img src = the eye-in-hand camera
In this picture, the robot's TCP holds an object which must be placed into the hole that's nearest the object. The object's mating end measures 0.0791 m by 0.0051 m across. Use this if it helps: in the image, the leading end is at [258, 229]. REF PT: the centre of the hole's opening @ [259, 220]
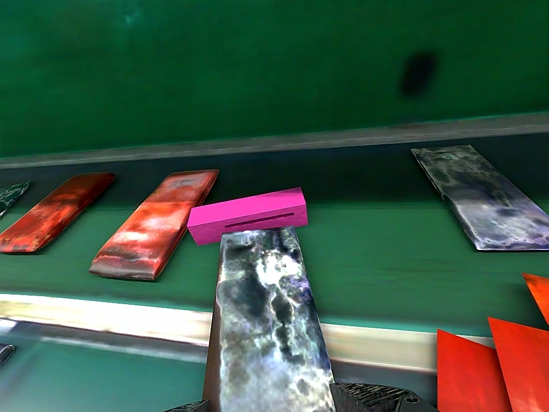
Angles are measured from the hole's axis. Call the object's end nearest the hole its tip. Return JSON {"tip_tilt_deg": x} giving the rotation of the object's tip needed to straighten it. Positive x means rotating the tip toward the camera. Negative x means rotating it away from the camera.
{"tip_tilt_deg": 3}
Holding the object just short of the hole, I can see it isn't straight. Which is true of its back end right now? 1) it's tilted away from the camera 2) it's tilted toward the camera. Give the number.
2
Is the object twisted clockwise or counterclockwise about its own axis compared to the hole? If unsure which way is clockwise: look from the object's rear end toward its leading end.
clockwise
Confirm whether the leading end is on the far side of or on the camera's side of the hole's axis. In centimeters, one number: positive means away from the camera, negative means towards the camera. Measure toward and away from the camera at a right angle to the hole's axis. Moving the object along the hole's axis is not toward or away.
0.19
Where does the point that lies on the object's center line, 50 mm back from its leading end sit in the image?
[260, 265]
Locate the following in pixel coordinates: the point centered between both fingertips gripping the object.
[271, 396]
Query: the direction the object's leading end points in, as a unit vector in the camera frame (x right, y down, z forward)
[-0.10, -0.58, 0.81]
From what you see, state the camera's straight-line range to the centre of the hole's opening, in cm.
26.9 cm
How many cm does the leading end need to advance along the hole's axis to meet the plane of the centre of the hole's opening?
1.16 cm
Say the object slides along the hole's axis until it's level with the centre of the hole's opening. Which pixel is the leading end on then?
[257, 222]
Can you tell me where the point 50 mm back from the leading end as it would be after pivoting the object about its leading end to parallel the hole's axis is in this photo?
[260, 267]
